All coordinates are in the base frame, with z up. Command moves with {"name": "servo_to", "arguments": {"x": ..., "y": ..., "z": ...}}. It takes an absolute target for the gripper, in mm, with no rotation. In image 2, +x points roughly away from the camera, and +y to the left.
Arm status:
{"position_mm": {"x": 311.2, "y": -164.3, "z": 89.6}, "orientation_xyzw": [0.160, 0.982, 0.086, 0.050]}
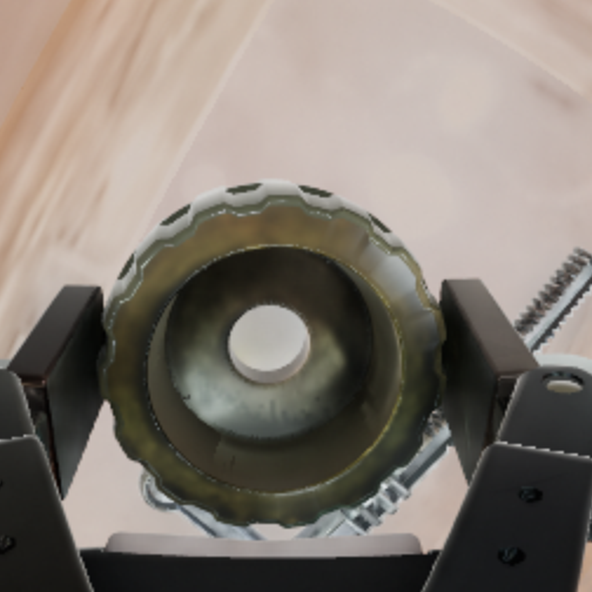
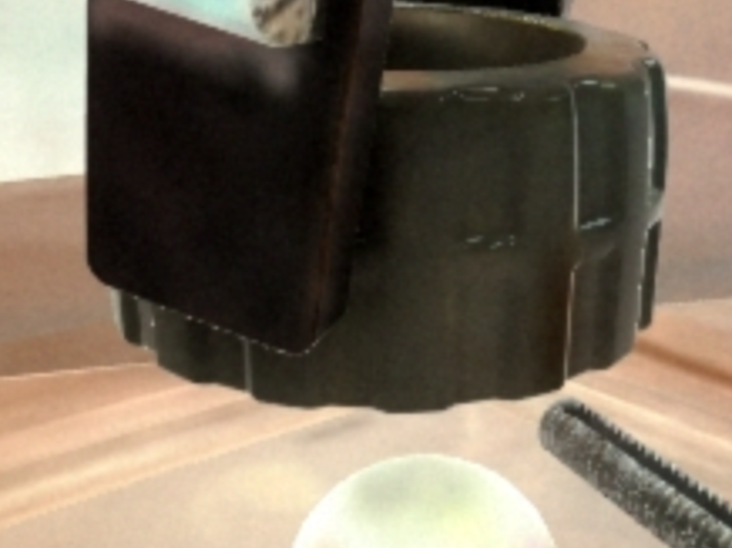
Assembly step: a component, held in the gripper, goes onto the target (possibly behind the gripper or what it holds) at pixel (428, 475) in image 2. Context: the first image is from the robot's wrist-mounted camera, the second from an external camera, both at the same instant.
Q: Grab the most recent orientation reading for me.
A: [0.160, 0.982, 0.086, 0.050]
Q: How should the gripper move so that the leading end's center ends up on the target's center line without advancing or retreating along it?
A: {"name": "servo_to", "arguments": {"x": 310.5, "y": -169.3, "z": 89.6}}
